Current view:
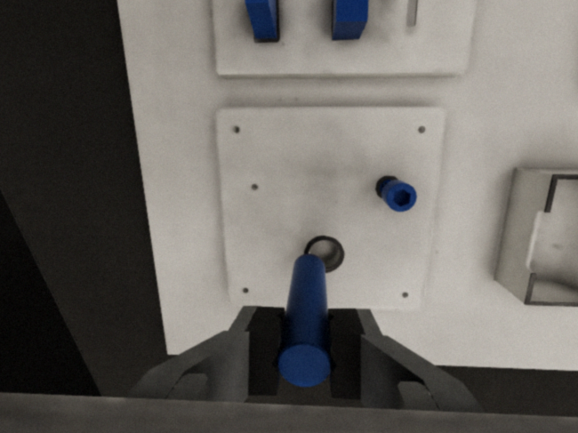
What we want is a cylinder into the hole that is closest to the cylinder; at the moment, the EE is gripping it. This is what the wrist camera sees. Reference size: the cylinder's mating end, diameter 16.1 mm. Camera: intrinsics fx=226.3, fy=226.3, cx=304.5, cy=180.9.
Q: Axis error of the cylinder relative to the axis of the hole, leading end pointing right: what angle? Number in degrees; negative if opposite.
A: 0
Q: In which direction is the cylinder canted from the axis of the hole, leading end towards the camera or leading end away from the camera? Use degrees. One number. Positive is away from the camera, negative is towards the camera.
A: 0
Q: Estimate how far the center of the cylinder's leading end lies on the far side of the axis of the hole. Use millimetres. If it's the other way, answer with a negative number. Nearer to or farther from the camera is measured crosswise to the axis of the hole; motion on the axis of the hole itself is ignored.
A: 1.6
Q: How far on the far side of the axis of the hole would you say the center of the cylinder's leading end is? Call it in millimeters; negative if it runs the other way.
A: 1.6
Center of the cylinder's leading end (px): [309, 267]
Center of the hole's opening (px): [324, 254]
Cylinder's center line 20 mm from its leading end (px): [307, 294]
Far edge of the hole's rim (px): [324, 269]
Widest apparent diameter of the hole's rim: 31 px
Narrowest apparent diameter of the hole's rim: 29 px
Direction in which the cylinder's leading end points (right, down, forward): [0.05, -0.19, 0.98]
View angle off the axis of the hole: 29 degrees
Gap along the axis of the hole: 9.8 mm
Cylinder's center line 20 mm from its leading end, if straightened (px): [308, 294]
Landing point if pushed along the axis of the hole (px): [309, 257]
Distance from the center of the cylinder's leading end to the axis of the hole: 8.2 mm
